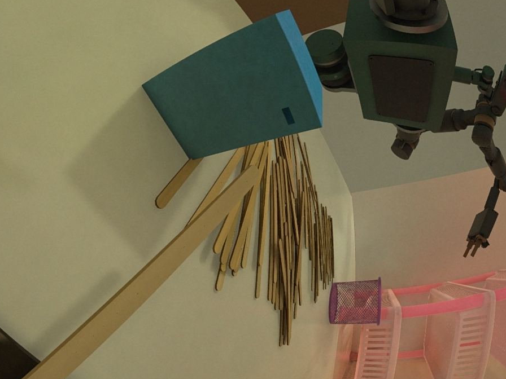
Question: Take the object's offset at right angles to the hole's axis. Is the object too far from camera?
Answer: Yes

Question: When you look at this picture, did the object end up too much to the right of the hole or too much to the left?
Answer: left

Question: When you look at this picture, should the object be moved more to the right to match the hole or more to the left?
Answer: right

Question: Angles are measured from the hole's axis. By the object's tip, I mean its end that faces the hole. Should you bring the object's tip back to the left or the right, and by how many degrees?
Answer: The left, 14°

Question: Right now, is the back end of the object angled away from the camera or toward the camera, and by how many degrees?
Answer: Toward the camera, 3 degrees

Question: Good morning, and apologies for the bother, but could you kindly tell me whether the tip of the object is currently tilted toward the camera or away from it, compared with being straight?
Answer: Away

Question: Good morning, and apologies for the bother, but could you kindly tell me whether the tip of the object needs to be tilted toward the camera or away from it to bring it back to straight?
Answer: Toward
